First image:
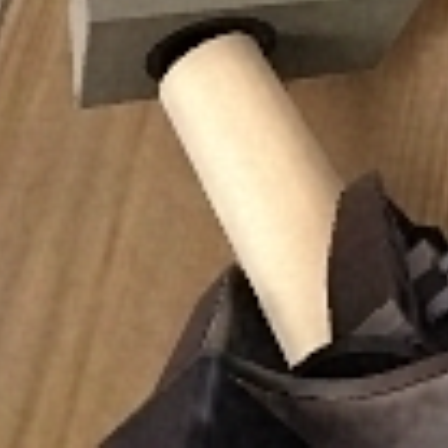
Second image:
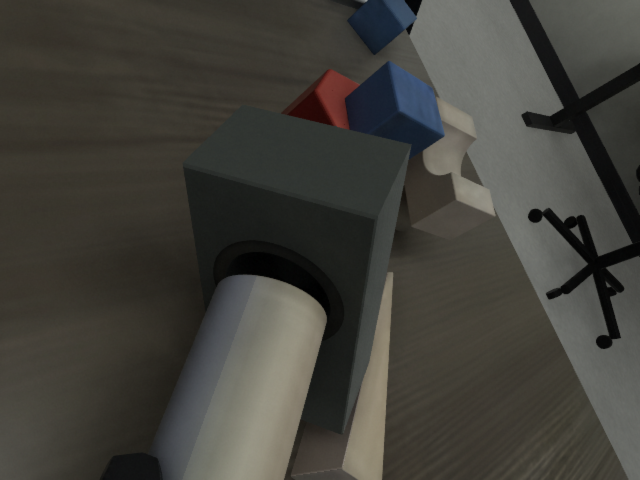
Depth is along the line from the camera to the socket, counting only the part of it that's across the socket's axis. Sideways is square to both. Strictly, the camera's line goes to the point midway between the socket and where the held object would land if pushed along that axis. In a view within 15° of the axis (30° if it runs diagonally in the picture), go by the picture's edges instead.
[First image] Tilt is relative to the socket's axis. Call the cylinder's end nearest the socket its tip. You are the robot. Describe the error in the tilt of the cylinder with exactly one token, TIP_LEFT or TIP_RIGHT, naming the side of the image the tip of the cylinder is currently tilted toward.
TIP_LEFT

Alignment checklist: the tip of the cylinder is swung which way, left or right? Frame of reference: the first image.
left

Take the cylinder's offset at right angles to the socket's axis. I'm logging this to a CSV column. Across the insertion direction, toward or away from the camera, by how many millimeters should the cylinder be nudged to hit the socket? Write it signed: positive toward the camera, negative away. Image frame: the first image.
-1.5

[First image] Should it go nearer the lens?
No

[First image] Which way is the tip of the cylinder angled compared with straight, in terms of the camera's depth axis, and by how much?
Away from the camera, 2°

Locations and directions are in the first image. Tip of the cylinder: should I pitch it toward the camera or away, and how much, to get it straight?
Toward, 2°

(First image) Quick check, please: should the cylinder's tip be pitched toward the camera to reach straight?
Yes

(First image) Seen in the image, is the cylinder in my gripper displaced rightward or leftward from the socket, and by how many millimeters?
Leftward, 2.1 mm
